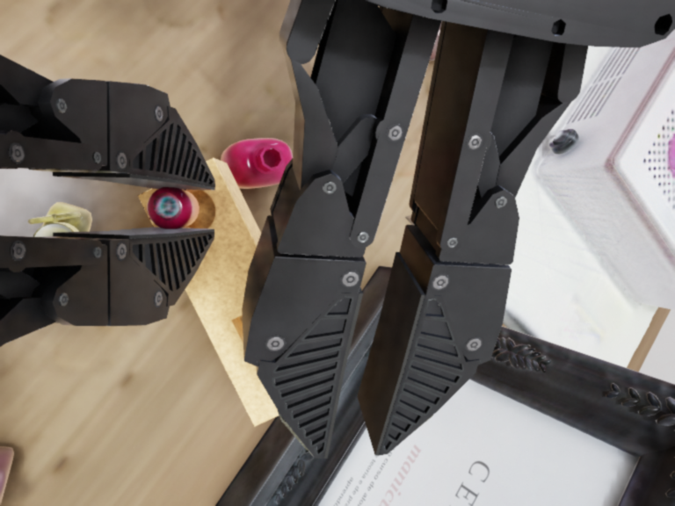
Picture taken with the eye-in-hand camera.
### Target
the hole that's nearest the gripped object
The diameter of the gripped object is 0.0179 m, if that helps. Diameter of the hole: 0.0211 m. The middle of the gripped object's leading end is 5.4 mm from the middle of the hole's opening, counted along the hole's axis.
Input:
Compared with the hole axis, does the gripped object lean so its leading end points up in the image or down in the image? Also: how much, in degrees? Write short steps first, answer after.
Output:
Leading end at (179, 208)
30 mm back along its center line: (170, 208)
If it were straight, that would be at (153, 207)
The difference has a component of 0.1 px down in the image
At about 2.45 px/mm, that's 0.1 / 2.45 = 0.0 mm
Its back end leans asin(0.0 / 30) = 0° that way
So: 0°
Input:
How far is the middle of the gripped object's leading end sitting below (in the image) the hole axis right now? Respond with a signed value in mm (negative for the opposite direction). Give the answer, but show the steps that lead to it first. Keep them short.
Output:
Leading end at (179, 208), hole at (193, 211)
Gap along the axis ≈ 5.4 mm
Pushed straight in, it lands at (183, 208)
Its miss has a component of 2.1 px up in the image
Scale that way ≈ 2.09 px/mm
Offset = 2.1 / 2.09 = 1.0 mm
So: -1.0
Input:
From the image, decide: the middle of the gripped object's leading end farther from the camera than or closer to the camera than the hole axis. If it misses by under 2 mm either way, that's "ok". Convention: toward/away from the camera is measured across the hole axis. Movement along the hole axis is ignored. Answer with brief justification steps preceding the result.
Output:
Leading end at (179, 208), hole at (193, 211)
Gap along the axis ≈ 5.4 mm
Pushed straight in, it lands at (183, 208)
Its miss has a component of 10.3 px farther from the camera
Scale that way ≈ 2.06 px/mm
Offset = 10.3 / 2.06 = 5.0 mm
So: farther
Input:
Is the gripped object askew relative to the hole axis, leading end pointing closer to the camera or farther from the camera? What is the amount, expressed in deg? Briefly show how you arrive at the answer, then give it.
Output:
If it were straight, the gripped object would be seen about 20° from end-on
It's seen about 6° from end-on
Its back end leans 20 - 6 = 14° closer to the camera, so its leading end points farther from the camera
So: farther, 14°
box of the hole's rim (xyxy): [171, 188, 215, 233]
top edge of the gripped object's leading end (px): (179, 189)
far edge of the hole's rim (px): (171, 210)
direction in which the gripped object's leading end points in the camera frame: [-0.20, -0.08, 0.98]
